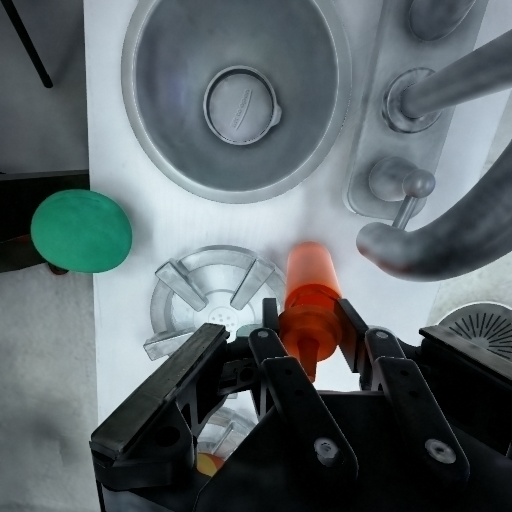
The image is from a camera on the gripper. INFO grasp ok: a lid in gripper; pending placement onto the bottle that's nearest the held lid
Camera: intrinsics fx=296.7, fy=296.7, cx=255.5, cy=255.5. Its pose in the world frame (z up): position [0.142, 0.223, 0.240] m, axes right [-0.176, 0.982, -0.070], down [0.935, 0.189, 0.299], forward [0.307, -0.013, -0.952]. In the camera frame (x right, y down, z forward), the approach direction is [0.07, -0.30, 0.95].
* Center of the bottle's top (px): (314,313)
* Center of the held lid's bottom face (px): (307,327)
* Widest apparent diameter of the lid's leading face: 67 px
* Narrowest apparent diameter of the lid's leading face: 47 px
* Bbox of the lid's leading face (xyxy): [274, 303, 341, 349]
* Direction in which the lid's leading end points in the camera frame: [0.07, -0.54, 0.84]
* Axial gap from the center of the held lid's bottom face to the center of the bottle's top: 14.5 mm
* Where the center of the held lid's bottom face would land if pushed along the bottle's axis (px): (304,314)
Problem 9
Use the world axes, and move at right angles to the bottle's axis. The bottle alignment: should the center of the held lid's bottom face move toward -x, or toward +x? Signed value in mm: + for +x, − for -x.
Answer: -1.8
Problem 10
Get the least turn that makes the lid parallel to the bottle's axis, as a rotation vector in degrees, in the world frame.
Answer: [2, -15, 0]
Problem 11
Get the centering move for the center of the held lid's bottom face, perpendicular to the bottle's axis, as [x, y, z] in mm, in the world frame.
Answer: [-1.8, 5.0, 0.0]
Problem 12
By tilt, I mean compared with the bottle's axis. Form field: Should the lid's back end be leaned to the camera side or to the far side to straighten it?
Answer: The back end should be leaned 15.0° to the camera side.
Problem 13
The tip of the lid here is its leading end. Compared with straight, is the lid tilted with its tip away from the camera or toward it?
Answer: It's tilted with its tip toward the camera.
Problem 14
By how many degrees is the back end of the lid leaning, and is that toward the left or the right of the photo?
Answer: 4.0°, toward the left.
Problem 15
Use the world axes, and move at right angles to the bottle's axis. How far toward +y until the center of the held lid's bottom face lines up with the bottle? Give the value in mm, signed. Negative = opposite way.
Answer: 5.0
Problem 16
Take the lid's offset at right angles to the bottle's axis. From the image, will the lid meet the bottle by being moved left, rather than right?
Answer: No
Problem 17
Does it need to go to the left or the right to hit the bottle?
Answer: right
